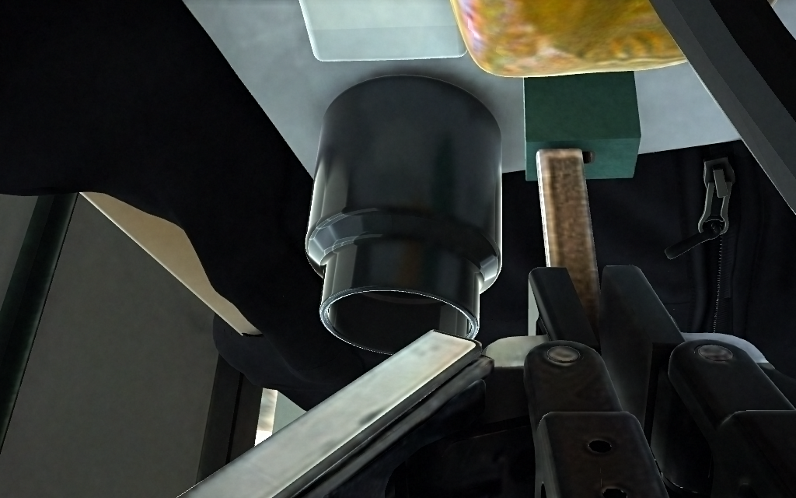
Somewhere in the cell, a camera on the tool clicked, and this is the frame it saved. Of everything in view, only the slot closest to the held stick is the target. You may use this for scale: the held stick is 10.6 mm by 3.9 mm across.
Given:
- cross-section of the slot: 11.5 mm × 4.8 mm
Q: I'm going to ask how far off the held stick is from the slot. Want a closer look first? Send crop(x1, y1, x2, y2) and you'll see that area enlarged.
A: crop(450, 130, 650, 330)
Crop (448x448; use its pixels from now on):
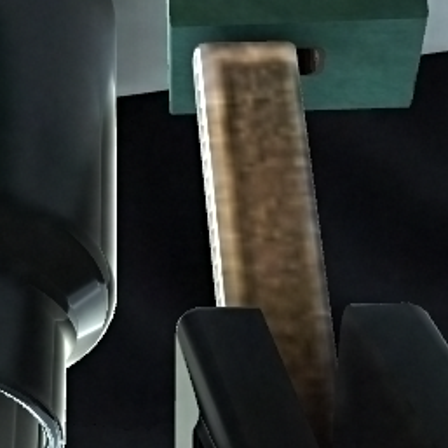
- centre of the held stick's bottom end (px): (243, 49)
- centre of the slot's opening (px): (262, 63)
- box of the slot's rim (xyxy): [207, 47, 319, 78]
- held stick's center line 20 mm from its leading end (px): (261, 212)
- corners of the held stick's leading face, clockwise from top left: (193, 39), (296, 36), (291, 58), (190, 61)
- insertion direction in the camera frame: [0.06, -0.86, 0.50]
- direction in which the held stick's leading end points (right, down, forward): [0.00, -0.87, 0.49]
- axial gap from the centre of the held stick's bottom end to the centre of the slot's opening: 0.1 cm
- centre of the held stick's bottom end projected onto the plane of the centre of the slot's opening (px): (242, 39)
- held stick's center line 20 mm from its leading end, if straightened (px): (251, 210)

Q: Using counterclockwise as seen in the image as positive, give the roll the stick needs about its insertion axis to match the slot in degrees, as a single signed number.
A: 4.5

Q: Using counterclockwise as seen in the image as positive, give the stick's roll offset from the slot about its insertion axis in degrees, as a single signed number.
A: -4.5

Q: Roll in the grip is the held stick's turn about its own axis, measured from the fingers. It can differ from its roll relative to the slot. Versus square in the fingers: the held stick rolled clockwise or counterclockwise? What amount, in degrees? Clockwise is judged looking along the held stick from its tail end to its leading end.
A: 1.1° counterclockwise

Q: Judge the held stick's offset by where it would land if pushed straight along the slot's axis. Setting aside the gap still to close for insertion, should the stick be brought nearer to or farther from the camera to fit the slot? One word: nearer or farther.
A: farther

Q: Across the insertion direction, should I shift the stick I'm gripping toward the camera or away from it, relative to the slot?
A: I should shift it away from the camera.

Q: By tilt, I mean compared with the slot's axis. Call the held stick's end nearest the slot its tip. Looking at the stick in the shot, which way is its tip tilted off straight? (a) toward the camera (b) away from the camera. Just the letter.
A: a

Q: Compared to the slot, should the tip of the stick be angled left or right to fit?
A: Right.

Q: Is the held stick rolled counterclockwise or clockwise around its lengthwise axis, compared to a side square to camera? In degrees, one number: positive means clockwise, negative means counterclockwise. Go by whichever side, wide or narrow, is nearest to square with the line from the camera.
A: 10.1
